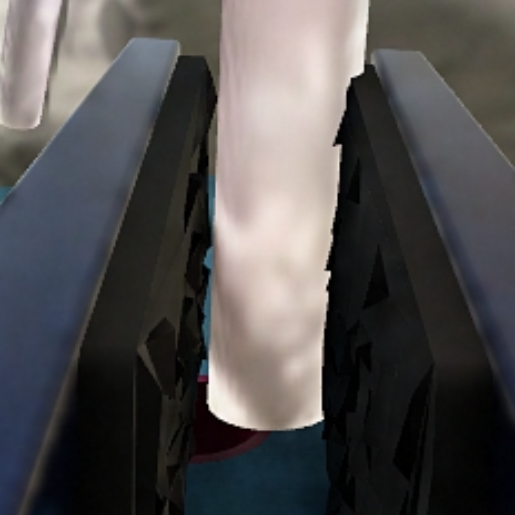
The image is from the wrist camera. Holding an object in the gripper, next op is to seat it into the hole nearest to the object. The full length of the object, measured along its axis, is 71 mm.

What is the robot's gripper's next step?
Swing the object's tail end 4 deg toward the viewer, pivoting on its leading end. Move the object 6.4 mm to the left and 0.9 mm away from the viewer. Then push it straight in.
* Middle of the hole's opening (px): (192, 417)
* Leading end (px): (271, 401)
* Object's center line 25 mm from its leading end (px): (290, 94)
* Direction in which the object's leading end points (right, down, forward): [-0.04, 0.93, 0.37]
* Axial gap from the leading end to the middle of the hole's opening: 2.4 mm
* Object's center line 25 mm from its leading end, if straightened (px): (288, 101)
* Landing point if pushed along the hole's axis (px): (270, 426)
